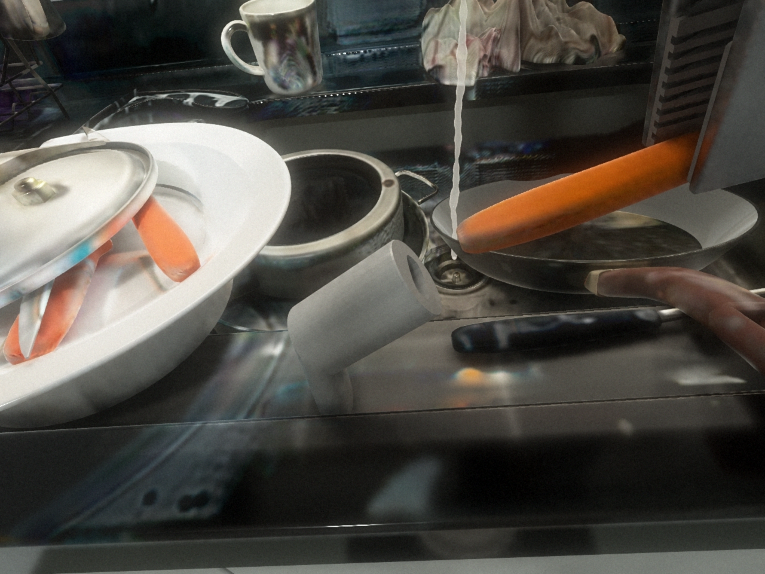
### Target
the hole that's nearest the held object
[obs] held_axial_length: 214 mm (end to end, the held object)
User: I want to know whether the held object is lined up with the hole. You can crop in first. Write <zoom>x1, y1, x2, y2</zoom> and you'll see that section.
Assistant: <zoom>320, 90, 590, 360</zoom>
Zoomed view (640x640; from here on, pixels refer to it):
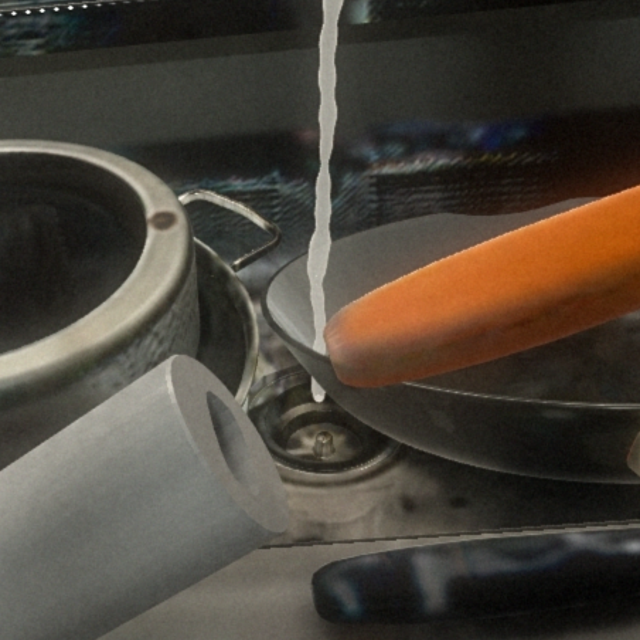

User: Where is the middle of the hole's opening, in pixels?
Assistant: [232, 442]

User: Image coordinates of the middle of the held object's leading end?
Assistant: [330, 357]

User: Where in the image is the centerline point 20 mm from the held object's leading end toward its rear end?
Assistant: [470, 305]

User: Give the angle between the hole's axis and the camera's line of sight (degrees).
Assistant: 73

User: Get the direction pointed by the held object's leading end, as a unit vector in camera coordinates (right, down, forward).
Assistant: [-0.93, 0.33, 0.17]

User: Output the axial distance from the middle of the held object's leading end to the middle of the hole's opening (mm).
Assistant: 17

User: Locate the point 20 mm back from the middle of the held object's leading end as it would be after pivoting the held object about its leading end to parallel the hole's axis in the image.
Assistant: [458, 276]

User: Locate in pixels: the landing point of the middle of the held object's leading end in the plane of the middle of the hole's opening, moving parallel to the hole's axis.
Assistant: [228, 421]

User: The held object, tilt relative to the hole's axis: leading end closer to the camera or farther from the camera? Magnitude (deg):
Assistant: 11° closer

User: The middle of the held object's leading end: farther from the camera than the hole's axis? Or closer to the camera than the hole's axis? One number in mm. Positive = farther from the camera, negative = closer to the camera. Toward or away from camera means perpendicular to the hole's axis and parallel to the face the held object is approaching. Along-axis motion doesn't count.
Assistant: +4

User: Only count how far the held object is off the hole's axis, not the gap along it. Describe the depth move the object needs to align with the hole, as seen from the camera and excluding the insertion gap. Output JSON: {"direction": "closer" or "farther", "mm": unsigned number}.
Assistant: {"direction": "closer", "mm": 4}

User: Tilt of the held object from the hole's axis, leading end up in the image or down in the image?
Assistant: Up

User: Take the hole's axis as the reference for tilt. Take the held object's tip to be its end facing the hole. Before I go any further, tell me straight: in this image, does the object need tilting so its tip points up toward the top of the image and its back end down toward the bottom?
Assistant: No
